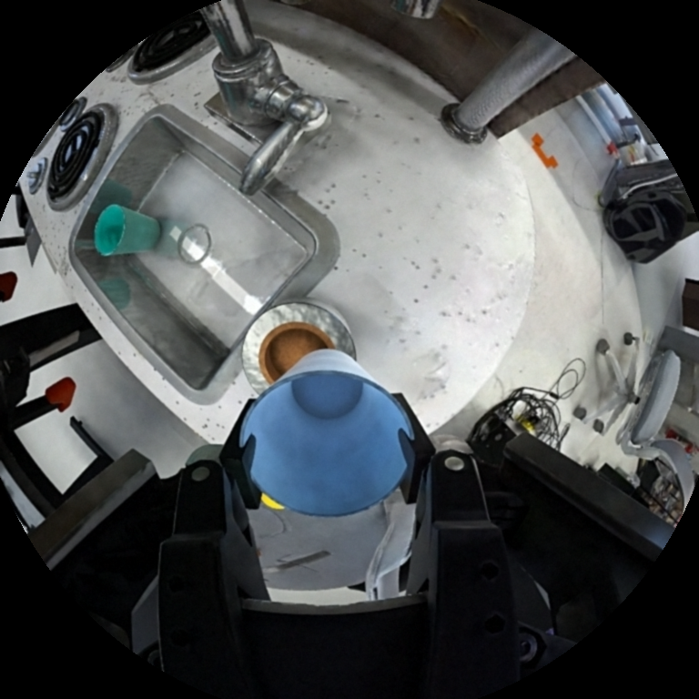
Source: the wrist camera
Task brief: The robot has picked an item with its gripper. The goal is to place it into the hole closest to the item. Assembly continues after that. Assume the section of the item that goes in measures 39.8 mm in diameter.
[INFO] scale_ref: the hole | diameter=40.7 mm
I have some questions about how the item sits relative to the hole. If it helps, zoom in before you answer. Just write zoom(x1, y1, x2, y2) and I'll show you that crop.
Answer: zoom(210, 270, 460, 520)
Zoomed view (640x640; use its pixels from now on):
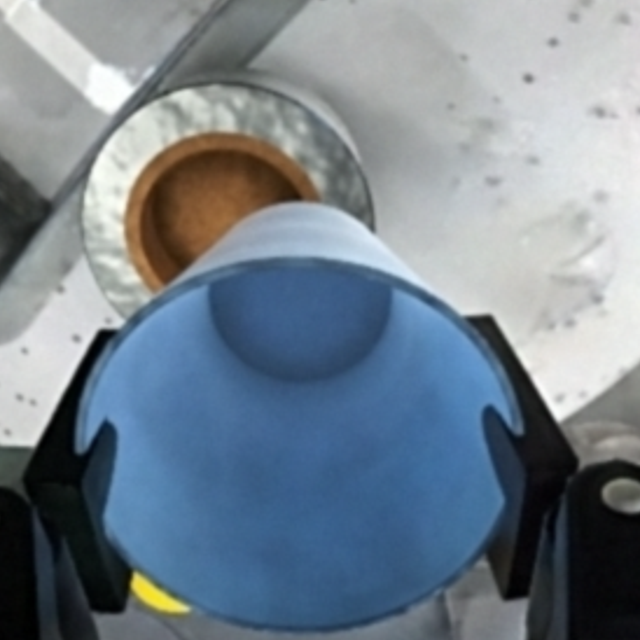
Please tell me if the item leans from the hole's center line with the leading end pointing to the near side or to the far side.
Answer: Far side
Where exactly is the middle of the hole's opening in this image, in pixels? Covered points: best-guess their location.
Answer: (223, 234)
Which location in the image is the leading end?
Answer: (300, 295)
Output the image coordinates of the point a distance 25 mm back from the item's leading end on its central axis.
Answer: (299, 339)
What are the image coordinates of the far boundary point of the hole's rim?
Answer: (211, 311)
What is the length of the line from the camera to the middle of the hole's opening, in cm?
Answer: 15.4 cm
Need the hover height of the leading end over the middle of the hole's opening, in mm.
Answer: 25.2
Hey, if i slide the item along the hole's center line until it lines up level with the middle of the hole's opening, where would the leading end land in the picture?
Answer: (301, 250)
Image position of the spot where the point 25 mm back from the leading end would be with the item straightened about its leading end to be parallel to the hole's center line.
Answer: (298, 358)
